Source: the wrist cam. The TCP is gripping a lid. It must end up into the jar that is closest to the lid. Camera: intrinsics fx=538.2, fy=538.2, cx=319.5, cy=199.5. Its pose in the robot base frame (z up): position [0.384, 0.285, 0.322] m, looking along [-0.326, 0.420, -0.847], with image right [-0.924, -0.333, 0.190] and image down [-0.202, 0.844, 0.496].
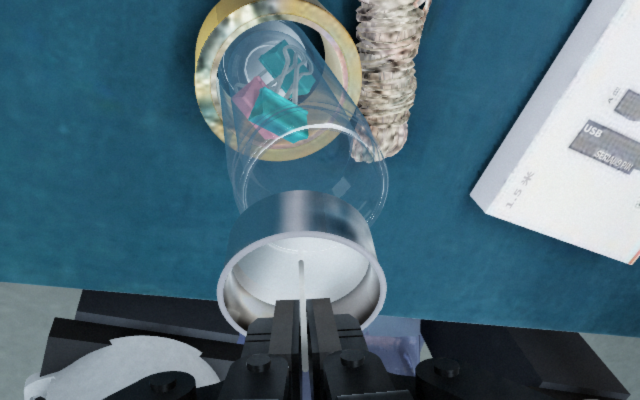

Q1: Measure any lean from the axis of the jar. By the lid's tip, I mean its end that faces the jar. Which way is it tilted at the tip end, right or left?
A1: right

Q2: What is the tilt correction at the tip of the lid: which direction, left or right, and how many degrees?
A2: Left, 9.2°

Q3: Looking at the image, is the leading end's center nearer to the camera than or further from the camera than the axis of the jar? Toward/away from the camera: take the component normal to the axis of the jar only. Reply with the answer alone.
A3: Nearer

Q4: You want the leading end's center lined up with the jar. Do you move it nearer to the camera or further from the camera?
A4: Further

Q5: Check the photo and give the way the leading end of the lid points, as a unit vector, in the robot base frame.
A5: [-0.08, -0.16, -0.98]

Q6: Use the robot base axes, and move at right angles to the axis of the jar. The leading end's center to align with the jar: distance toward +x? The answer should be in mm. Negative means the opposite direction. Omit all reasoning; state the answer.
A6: -12.1

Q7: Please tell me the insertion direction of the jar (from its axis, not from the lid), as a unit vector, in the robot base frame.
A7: [0.00, 0.00, -1.00]

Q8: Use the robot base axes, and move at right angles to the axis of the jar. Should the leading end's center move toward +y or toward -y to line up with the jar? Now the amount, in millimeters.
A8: -y, 2.0 mm

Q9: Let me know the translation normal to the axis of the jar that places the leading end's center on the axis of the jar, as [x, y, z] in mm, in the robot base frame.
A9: [-12.1, -2.0, 0.0]

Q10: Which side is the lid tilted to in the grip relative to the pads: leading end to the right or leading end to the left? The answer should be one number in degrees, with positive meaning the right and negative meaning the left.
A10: 0.0

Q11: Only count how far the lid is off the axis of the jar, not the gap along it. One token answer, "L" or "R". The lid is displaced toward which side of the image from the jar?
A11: L

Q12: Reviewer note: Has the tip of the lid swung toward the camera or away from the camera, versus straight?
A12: The tip has swung 4.8° toward the camera.

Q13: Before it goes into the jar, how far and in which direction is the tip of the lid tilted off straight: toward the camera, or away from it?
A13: 4.8° toward the camera
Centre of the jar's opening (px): (315, 193)
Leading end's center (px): (300, 247)
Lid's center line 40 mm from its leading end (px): (304, 347)
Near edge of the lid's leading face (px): (279, 192)
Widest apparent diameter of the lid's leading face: 144 px
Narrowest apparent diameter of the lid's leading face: 106 px
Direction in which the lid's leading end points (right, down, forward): [-0.06, -0.60, 0.79]
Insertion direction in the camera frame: [-0.19, -0.50, 0.85]
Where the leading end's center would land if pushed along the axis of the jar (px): (284, 191)
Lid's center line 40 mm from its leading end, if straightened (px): (324, 333)
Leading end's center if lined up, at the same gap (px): (335, 249)
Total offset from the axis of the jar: 12.2 mm
